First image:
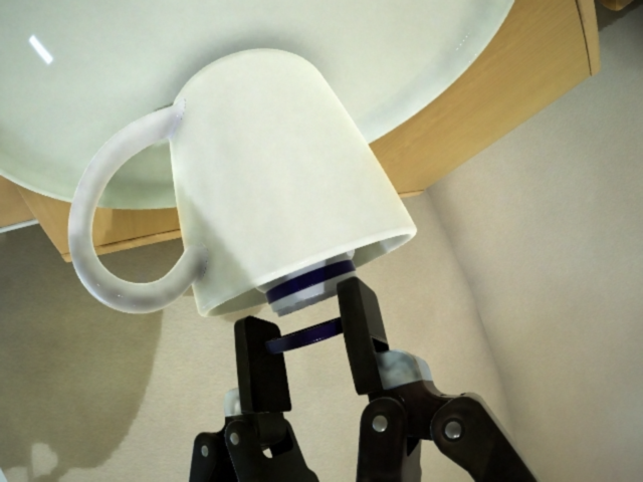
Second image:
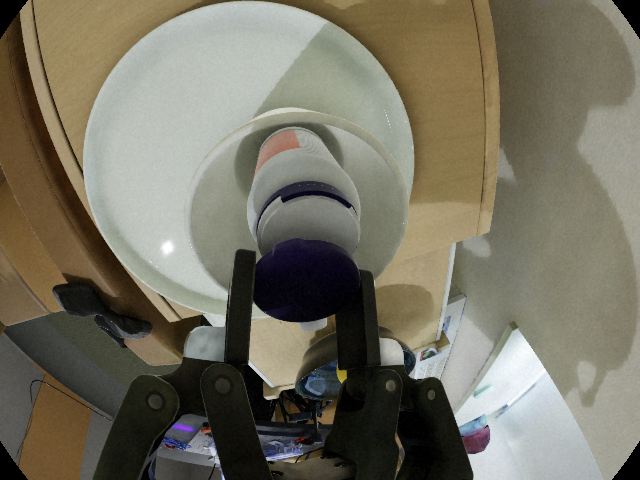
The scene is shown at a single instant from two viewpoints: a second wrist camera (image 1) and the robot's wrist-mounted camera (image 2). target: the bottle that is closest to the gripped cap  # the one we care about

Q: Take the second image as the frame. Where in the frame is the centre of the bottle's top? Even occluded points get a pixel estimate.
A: (310, 243)

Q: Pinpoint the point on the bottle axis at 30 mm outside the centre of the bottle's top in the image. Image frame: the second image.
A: (324, 307)

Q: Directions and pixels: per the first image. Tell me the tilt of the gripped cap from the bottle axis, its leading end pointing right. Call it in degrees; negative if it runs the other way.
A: 3

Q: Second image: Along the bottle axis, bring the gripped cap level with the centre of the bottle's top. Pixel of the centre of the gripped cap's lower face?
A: (302, 266)

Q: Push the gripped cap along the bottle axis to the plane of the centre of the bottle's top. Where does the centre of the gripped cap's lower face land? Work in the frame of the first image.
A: (306, 307)

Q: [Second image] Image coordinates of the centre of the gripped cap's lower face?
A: (304, 281)

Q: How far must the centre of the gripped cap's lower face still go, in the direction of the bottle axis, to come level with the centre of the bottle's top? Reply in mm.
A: 7.9 mm

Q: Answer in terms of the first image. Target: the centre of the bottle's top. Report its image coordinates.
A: (318, 302)

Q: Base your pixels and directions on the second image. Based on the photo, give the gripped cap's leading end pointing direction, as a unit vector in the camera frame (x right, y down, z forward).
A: [-0.16, -0.61, 0.78]

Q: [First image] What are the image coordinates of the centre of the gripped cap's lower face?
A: (314, 326)

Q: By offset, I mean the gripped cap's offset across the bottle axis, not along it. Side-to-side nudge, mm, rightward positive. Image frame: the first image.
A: 5.0 mm

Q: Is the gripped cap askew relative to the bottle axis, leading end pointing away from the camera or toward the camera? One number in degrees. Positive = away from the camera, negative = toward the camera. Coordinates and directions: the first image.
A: 2

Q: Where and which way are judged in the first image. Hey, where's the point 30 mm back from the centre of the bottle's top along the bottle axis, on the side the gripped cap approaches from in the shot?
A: (345, 368)

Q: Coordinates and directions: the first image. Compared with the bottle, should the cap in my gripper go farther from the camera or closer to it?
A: It should go farther from the camera.

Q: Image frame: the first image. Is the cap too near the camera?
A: Yes

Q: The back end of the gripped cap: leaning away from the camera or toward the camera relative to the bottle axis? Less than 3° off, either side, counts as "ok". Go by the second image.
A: away

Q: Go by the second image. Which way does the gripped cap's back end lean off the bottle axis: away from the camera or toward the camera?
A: away
